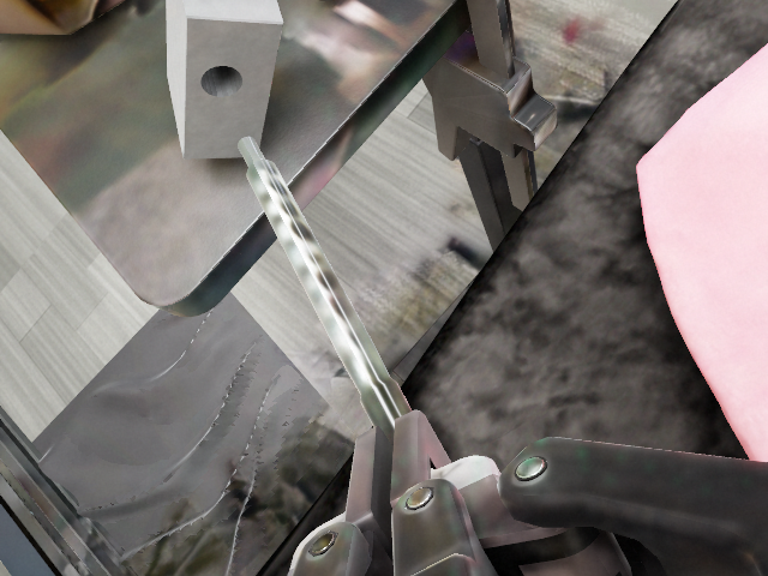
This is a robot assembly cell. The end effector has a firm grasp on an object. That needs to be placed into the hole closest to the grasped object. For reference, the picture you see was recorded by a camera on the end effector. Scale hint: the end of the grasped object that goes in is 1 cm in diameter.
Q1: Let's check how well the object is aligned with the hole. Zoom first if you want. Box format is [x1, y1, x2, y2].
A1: [100, 30, 310, 240]
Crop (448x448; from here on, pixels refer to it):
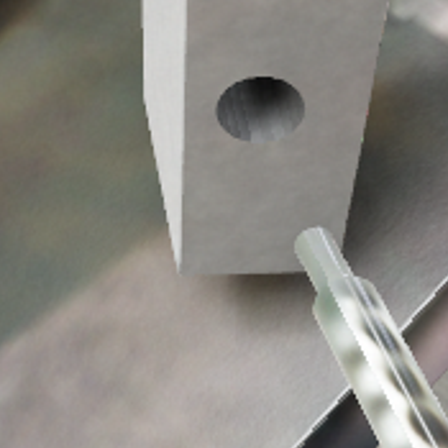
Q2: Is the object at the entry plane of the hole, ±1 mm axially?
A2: No
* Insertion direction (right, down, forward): [-0.29, -0.88, 0.38]
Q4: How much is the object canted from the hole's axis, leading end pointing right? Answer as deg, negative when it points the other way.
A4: -11
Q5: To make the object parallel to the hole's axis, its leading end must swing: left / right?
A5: Right
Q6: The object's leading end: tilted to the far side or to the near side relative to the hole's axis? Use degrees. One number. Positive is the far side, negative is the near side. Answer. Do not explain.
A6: 3
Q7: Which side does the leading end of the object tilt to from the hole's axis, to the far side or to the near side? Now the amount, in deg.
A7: Far side, 3°
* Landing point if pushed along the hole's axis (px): [279, 106]
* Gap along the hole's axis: 28.4 mm
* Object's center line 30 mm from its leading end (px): [389, 385]
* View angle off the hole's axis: 45°
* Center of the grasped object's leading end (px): [312, 241]
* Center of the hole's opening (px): [261, 110]
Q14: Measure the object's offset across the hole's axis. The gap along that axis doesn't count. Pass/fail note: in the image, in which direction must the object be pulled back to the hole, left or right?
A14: Left
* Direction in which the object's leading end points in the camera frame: [-0.46, -0.79, 0.39]
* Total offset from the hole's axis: 3.0 mm
